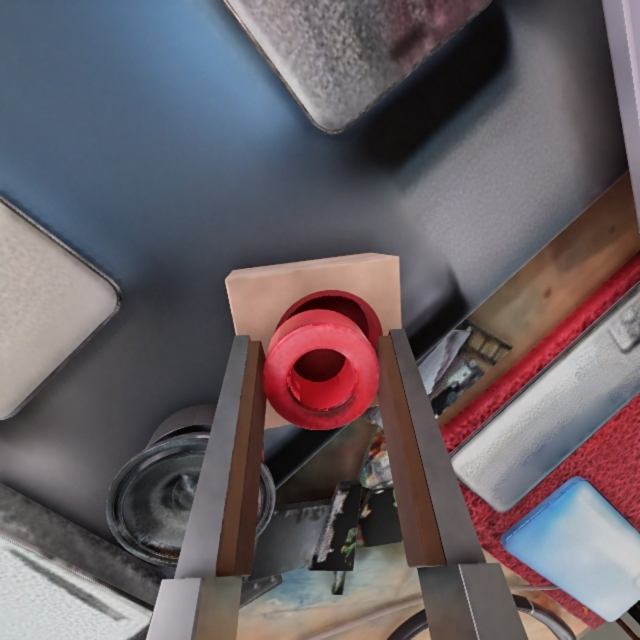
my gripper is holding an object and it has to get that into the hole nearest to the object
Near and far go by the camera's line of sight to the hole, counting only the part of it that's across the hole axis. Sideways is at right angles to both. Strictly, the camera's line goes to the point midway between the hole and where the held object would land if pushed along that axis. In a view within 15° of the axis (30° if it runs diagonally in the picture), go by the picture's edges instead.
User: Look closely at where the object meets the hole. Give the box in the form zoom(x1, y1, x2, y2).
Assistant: zoom(210, 230, 440, 460)
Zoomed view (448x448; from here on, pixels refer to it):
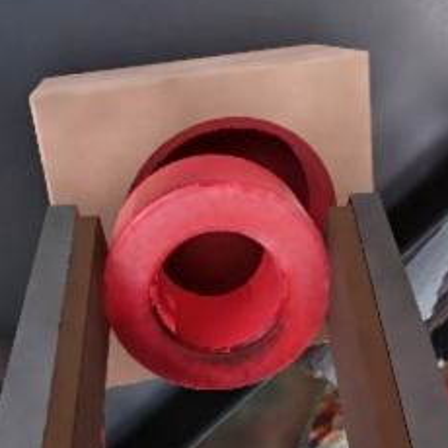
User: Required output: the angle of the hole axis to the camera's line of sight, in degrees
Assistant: 24
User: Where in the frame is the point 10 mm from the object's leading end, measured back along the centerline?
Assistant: (216, 275)
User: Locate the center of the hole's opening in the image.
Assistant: (232, 225)
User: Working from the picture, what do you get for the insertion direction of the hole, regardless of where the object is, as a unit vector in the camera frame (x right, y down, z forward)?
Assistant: [-0.19, -0.26, 0.95]
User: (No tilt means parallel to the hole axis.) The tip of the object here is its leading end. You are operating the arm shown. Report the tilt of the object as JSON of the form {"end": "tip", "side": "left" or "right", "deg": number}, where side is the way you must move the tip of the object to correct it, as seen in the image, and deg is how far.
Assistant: {"end": "tip", "side": "left", "deg": 6}
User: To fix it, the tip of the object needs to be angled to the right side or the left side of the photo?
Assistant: It needs to be angled to the left side.
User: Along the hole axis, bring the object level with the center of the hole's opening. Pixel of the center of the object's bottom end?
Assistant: (203, 232)
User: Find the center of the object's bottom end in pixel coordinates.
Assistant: (211, 247)
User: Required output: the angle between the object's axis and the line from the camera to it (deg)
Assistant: 23
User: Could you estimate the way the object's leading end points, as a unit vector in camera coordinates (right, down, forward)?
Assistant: [-0.07, -0.27, 0.96]
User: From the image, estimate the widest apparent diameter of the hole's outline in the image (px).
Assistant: 199
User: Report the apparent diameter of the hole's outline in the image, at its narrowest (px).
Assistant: 182
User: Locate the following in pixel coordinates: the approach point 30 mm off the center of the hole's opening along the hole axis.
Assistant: (286, 310)
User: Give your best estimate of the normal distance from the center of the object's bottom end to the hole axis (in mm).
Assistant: 5
